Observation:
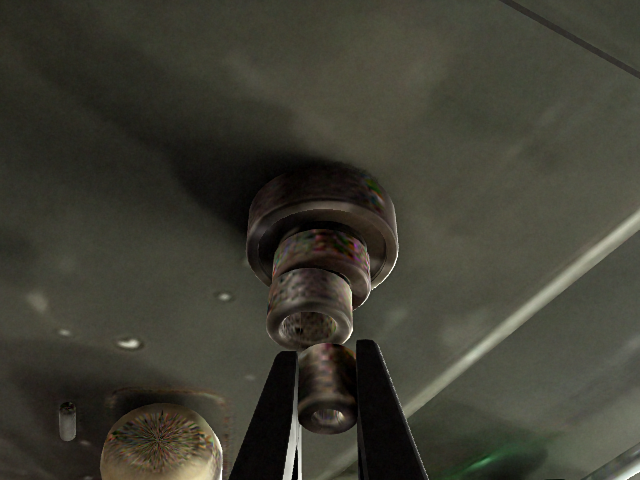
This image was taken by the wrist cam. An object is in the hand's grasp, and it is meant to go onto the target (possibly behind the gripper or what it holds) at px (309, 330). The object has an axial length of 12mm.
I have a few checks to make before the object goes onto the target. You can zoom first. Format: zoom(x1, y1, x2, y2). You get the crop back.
zoom(230, 270, 440, 480)
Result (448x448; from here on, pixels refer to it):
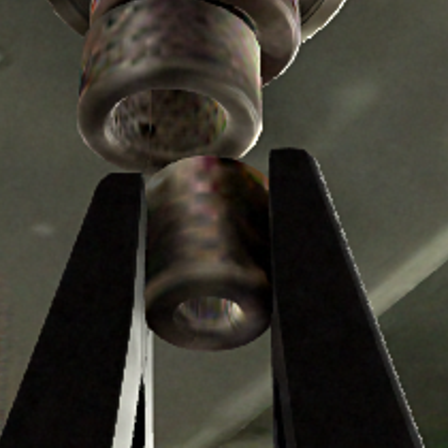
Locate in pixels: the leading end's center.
(209, 191)
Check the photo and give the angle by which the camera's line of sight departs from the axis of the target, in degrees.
54°
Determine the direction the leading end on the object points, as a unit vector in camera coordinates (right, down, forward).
[0.00, -0.69, 0.72]
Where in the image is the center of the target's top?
(169, 129)
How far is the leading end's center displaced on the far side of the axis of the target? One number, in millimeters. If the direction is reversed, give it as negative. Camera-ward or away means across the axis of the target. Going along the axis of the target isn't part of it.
2.3
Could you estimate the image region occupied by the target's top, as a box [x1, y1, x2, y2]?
[76, 72, 262, 183]
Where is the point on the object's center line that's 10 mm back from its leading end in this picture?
(210, 293)
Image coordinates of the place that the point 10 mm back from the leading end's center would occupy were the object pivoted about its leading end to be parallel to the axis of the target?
(209, 296)
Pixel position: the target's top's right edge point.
(263, 130)
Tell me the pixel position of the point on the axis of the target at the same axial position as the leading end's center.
(168, 175)
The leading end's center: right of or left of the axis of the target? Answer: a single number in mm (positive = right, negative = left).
3.4
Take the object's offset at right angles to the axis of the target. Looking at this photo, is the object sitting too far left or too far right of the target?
It's sitting too far right.
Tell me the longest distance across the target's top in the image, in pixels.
186 px
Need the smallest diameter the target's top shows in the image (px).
111 px
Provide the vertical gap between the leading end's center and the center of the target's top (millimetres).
4.7 mm
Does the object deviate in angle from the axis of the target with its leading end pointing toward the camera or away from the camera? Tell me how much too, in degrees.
Away, 3°
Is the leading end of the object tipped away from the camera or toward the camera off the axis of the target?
Away
